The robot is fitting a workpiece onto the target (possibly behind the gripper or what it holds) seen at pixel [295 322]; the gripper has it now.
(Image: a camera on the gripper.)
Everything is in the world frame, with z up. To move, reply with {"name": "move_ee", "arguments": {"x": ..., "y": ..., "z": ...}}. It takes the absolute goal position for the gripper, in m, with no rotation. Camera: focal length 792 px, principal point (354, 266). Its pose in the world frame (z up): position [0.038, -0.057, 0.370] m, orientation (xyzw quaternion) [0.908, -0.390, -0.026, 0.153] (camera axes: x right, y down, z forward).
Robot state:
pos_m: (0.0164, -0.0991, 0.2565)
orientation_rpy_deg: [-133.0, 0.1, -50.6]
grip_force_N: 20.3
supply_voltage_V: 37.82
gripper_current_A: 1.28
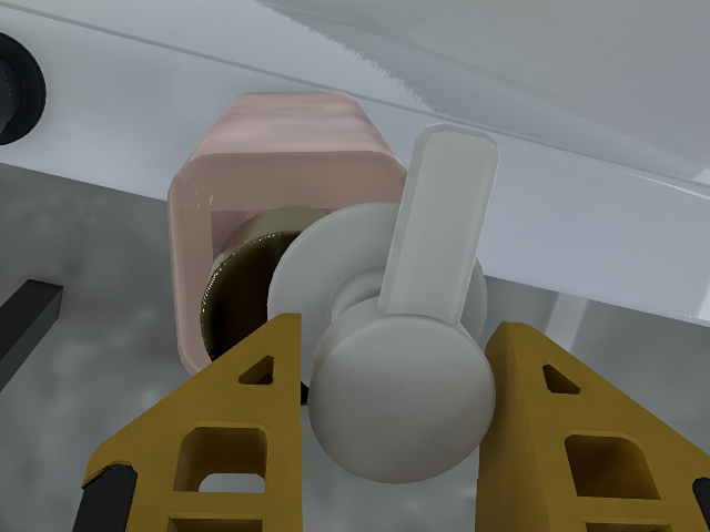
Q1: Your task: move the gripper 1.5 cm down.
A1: {"name": "move_ee", "arguments": {"x": 0.0164, "y": -0.0991, "z": 0.2415}}

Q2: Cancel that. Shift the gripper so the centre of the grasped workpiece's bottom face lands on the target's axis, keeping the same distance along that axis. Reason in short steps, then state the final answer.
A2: Now at (0.0164, -0.0991, 0.2565)
Move by (-0.0183, 0.0044, 0.0000)
x: 0.0164 - 0.0183 = -0.0019
y: -0.0991 + 0.0044 = -0.0947
z: 0.2565 + 0.0000 = 0.2565
Answer: {"name": "move_ee", "arguments": {"x": -0.0019, "y": -0.0947, "z": 0.2565}}

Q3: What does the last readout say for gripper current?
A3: 1.28 A
